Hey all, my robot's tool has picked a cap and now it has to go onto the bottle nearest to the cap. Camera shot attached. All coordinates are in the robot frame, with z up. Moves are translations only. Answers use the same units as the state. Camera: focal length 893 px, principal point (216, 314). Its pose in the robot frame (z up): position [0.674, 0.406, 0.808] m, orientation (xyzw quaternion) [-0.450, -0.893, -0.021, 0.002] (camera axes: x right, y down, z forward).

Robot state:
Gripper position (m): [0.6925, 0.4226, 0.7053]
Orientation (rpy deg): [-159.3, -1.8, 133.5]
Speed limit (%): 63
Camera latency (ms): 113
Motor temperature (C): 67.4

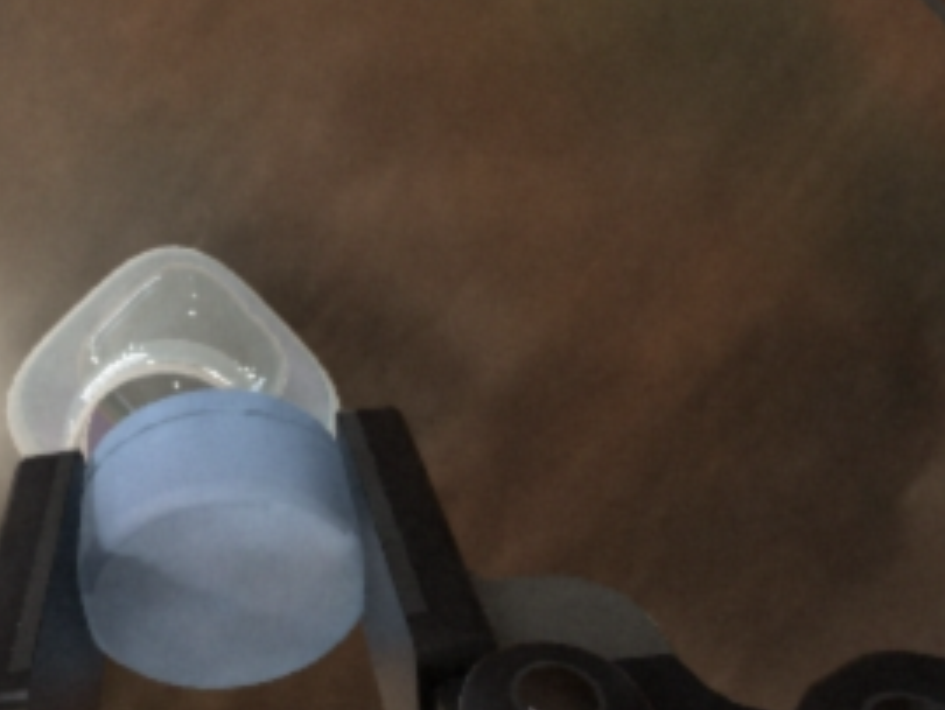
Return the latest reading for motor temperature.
67.4 C
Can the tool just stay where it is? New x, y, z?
[0.6925, 0.4226, 0.7053]
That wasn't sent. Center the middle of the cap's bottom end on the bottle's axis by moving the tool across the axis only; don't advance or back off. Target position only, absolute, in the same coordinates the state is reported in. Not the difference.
[0.6965, 0.4178, 0.7053]
